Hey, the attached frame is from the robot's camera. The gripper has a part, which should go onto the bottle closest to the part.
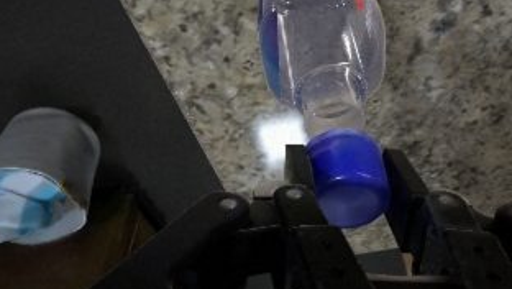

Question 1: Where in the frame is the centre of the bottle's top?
[335, 124]

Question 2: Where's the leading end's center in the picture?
[340, 158]

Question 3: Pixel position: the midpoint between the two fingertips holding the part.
[339, 168]

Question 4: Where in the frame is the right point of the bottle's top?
[366, 119]

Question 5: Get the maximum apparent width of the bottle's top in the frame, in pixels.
62 px

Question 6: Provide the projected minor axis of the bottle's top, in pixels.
46 px

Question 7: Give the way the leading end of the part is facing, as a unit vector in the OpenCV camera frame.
[0.00, -0.64, 0.77]

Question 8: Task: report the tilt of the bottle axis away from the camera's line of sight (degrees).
42 deg

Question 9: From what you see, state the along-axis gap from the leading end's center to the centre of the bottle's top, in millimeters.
17 mm

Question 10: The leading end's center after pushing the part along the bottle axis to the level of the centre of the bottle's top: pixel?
[335, 128]

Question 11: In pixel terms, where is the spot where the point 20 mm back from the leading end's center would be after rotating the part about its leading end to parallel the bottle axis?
[347, 198]
